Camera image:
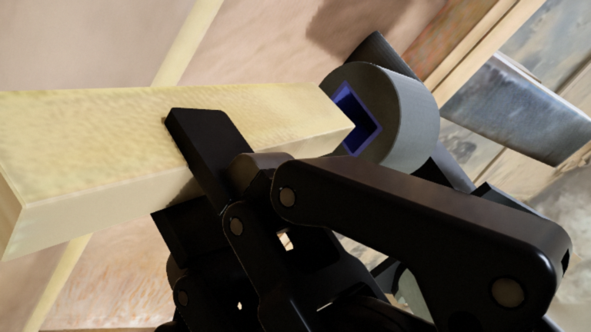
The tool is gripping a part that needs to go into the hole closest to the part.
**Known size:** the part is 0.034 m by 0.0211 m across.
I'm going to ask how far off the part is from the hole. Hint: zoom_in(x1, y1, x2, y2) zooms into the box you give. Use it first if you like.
zoom_in(130, 30, 400, 300)
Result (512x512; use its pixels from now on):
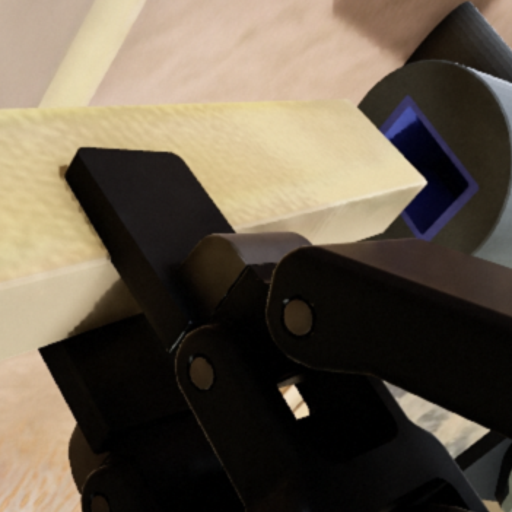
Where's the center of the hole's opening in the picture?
(415, 169)
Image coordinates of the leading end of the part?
(365, 165)
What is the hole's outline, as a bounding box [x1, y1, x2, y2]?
[366, 105, 469, 235]
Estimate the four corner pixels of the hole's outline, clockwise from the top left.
(409, 105), (469, 185), (422, 235), (366, 156)
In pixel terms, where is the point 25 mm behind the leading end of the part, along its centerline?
(320, 173)
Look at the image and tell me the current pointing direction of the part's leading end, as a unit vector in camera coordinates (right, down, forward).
[0.53, -0.18, 0.83]
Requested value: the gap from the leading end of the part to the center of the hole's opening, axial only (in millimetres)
29 mm
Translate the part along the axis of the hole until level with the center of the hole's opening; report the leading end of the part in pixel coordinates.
(426, 176)
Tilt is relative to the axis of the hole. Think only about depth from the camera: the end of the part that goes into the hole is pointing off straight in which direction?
Away from the camera
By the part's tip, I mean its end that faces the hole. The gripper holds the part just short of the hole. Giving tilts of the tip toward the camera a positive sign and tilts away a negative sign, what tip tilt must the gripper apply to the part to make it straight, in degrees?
+14°
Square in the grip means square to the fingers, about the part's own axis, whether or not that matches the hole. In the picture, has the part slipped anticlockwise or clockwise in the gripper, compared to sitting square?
clockwise
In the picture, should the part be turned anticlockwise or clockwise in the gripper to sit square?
anticlockwise
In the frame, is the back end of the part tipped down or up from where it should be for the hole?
down
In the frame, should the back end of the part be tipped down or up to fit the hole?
up
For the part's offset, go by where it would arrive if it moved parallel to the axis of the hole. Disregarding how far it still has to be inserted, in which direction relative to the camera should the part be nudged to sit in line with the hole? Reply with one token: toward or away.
away
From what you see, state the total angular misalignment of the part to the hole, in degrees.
17 degrees
